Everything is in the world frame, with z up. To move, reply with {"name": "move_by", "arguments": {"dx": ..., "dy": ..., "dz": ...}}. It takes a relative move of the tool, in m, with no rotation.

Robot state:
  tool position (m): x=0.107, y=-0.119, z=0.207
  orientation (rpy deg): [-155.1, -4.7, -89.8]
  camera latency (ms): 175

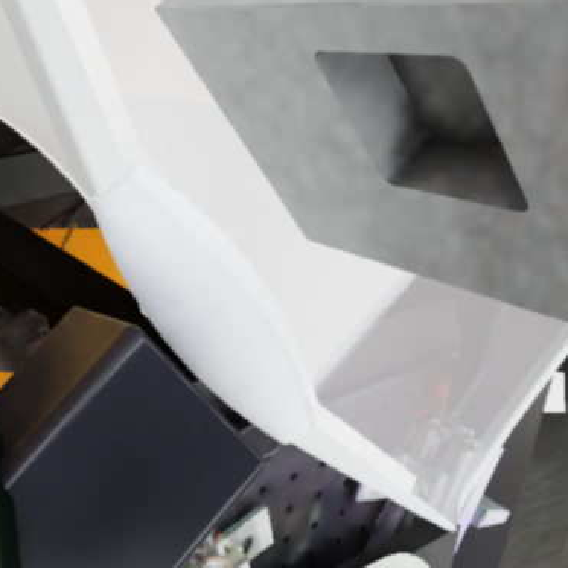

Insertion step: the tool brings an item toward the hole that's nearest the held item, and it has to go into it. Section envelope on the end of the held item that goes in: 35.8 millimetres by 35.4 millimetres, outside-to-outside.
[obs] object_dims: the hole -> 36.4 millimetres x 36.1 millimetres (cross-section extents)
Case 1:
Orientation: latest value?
[-155.1, -4.7, -89.8]

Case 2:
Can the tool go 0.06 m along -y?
{"name": "move_by", "arguments": {"dx": 0.000, "dy": -0.060, "dz": 0.000}}
